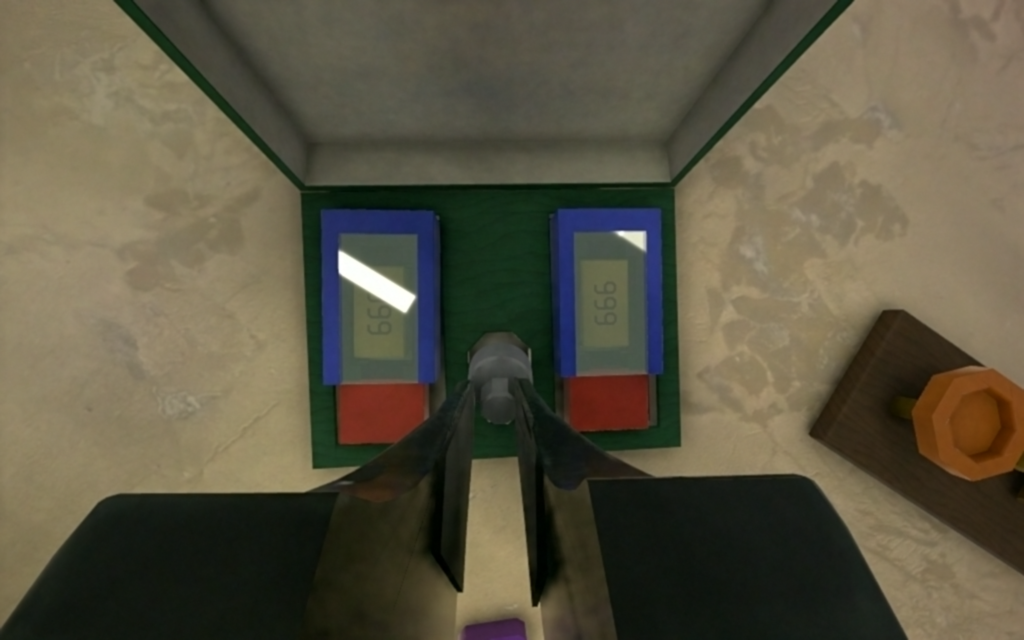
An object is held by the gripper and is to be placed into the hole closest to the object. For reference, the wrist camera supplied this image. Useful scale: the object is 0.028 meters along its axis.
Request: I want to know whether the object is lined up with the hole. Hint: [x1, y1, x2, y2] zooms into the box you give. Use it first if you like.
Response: [450, 300, 600, 450]
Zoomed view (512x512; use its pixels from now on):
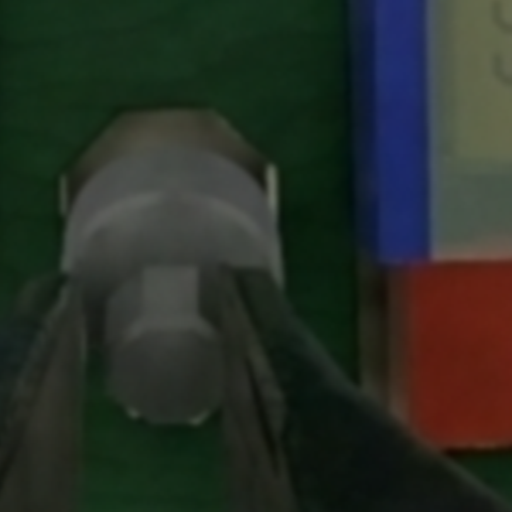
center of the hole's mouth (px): (170, 217)
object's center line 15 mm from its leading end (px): (171, 304)
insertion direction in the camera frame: [-0.07, -0.02, 1.00]
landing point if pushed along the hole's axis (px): (167, 219)
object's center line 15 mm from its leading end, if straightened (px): (177, 253)
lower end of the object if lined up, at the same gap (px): (174, 233)
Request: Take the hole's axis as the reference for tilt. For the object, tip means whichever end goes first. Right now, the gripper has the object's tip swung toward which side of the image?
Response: Right
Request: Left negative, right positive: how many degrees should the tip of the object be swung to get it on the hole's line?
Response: -3°
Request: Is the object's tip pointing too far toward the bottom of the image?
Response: No
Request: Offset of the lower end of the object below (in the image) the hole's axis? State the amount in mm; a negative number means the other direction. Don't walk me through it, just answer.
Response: 0.2
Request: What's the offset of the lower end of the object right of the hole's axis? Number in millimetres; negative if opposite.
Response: -0.3
